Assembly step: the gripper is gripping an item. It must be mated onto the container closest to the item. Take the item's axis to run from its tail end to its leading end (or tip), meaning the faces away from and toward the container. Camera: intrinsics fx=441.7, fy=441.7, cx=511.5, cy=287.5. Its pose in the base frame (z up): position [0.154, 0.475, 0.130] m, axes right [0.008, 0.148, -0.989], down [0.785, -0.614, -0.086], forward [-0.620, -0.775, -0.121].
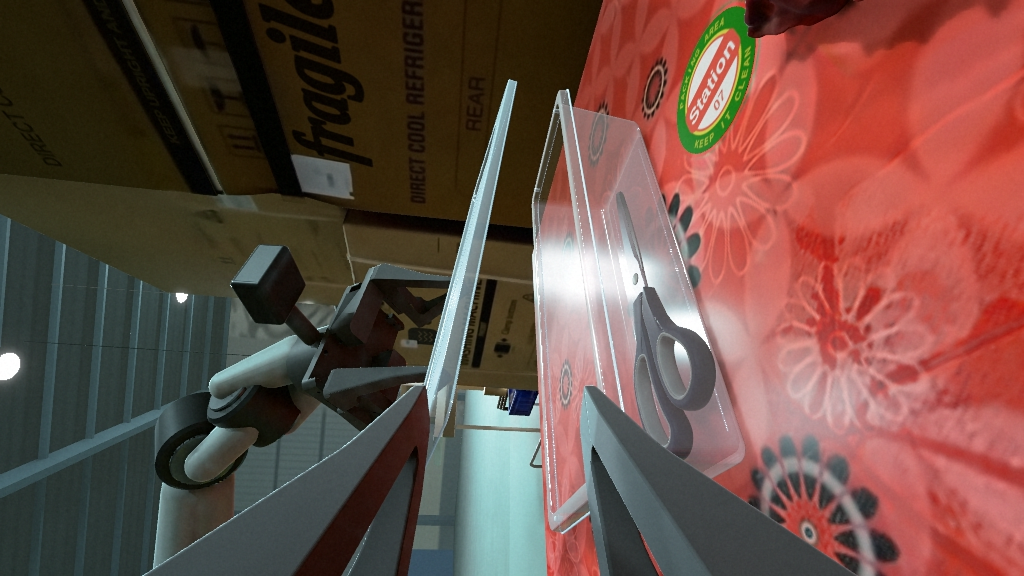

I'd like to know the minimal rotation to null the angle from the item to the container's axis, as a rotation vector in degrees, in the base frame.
[9, 7, 0]
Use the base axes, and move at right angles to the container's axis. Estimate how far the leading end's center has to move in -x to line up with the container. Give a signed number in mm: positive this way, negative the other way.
-11.4
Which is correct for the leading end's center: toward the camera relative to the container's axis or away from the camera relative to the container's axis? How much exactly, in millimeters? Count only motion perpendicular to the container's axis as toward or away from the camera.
Can't tell exactly from this view: somewhere between 2.0 mm away and 15.0 mm away. A closer look or another angle would help.
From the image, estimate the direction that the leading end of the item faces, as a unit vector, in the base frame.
[0.12, -0.15, -0.98]
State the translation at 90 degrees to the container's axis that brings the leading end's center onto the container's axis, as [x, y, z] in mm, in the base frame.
[11.4, -2.7, 0.0]
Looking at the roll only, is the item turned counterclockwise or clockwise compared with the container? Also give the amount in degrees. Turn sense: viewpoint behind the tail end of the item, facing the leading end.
4 degrees counterclockwise
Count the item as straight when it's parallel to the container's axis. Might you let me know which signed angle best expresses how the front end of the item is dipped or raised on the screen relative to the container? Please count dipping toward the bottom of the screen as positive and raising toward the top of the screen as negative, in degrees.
+11°
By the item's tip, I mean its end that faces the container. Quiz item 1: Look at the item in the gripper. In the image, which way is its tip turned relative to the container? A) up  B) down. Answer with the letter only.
B
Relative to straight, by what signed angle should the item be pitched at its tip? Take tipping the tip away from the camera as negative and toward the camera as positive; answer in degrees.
+2°
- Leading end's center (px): (472, 253)
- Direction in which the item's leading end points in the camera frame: [0.95, 0.27, 0.16]
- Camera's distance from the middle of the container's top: 29.0 cm
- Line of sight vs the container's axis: 78 degrees
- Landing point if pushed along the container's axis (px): (554, 261)
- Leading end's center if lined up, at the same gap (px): (470, 269)
